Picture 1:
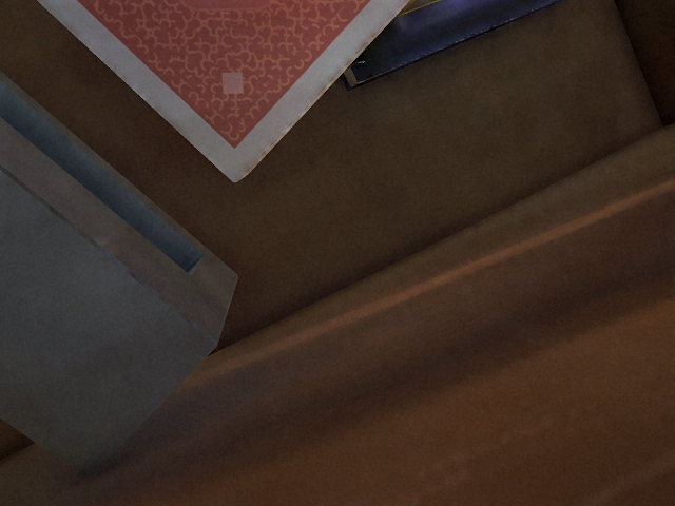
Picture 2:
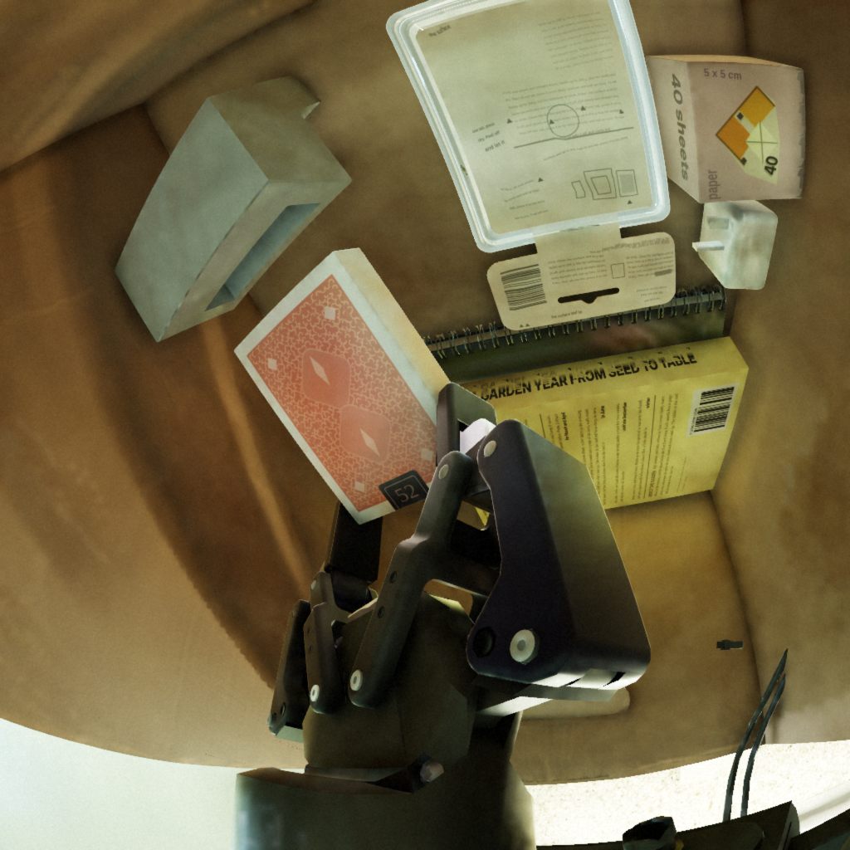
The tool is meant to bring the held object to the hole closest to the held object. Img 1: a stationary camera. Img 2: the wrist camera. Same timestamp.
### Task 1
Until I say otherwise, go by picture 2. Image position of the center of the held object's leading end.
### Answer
(290, 300)
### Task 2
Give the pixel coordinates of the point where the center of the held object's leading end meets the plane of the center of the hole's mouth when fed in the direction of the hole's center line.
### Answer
(256, 252)
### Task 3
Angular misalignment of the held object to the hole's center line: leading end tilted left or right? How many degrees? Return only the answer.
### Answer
right, 1°
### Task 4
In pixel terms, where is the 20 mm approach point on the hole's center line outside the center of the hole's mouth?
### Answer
(282, 296)
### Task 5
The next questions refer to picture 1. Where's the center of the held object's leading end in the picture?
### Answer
(133, 81)
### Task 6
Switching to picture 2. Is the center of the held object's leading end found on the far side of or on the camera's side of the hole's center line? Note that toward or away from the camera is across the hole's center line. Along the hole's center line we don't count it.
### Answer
camera's side
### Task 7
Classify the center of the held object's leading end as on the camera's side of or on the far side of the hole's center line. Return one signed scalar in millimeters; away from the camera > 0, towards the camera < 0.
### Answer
-7
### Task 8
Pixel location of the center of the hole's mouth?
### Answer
(256, 259)
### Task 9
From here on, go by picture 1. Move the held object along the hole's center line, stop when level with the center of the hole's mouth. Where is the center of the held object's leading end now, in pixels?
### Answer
(65, 159)
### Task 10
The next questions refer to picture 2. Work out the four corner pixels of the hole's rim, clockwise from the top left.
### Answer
(287, 205), (321, 202), (234, 299), (202, 312)
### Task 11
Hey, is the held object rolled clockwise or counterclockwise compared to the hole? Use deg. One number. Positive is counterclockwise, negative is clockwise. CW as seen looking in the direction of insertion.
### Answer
-3
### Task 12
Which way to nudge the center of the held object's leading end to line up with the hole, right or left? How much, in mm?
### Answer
left, 2 mm
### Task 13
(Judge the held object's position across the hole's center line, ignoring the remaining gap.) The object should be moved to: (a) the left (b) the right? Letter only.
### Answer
a
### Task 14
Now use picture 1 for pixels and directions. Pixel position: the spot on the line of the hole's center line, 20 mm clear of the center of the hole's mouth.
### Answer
(144, 113)
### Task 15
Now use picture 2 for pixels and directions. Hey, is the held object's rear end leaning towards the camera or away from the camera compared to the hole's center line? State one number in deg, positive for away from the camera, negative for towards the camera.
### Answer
-1
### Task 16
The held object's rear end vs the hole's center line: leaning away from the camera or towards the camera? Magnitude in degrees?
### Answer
towards, 1°
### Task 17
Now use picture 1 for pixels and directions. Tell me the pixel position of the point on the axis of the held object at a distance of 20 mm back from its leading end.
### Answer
(191, 14)
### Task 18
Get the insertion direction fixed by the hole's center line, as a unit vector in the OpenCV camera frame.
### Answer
[-0.69, 0.71, 0.12]
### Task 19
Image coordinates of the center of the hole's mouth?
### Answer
(90, 174)
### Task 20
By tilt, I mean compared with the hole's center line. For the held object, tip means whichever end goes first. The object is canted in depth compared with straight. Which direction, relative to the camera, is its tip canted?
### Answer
Away from the camera
